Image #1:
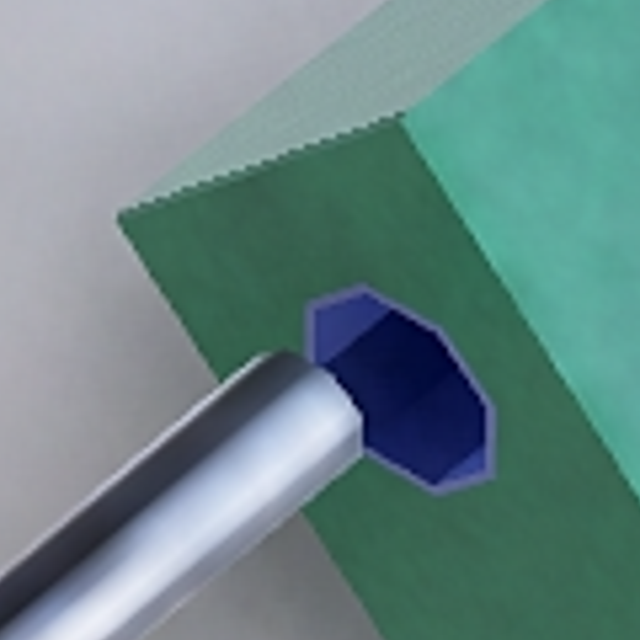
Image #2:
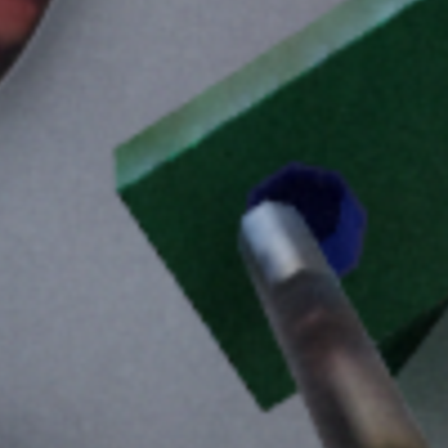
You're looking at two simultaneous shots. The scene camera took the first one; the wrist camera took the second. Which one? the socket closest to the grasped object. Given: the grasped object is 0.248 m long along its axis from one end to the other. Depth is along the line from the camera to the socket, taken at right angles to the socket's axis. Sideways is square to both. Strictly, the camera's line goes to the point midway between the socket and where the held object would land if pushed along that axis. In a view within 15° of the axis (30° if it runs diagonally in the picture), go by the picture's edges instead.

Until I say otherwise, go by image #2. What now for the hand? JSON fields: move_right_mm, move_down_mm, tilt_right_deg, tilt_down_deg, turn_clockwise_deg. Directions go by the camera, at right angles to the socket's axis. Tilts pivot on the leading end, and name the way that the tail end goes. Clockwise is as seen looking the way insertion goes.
{"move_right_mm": 3.9, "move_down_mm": 0.4, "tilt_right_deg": -2, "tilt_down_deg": -1, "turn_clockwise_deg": 0}

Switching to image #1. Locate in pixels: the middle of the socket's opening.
(399, 390)

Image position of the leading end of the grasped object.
(315, 400)

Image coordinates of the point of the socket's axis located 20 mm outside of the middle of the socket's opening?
(160, 586)

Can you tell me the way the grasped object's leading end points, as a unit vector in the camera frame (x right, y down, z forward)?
[0.66, -0.56, 0.50]

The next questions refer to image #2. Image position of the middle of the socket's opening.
(304, 228)

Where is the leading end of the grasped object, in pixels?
(273, 238)

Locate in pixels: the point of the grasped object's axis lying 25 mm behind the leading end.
(303, 299)

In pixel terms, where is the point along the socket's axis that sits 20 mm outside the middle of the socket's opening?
(323, 269)

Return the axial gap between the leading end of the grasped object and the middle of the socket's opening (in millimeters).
7

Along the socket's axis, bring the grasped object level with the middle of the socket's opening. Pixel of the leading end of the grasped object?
(268, 225)

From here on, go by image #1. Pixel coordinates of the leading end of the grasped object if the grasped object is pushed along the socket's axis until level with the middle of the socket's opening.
(394, 336)

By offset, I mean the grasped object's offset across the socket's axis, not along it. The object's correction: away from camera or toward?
Away from the camera.

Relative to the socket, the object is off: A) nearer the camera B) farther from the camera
A
